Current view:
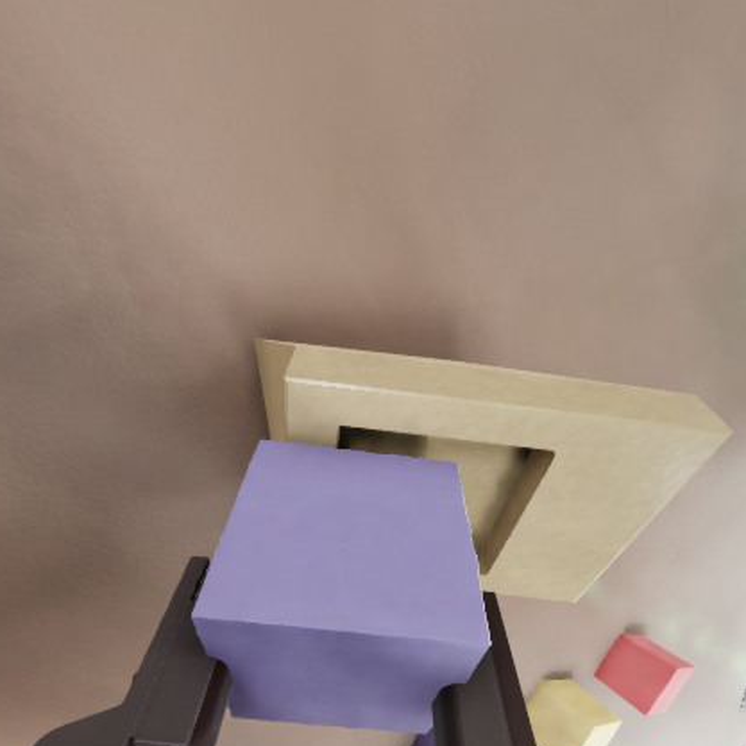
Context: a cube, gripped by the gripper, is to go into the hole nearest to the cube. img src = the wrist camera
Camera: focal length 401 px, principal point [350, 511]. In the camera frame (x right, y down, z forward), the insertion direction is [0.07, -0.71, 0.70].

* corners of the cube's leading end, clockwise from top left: [259, 437], [460, 460], [419, 573], [269, 556]
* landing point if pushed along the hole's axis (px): [351, 511]
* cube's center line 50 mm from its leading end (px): [337, 653]
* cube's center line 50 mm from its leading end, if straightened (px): [337, 653]
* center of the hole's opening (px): [424, 512]
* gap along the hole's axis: 1.6 mm

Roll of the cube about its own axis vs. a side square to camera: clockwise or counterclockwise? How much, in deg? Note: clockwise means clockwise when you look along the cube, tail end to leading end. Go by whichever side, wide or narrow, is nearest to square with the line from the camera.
clockwise, 1.2°
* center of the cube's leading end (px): [351, 515]
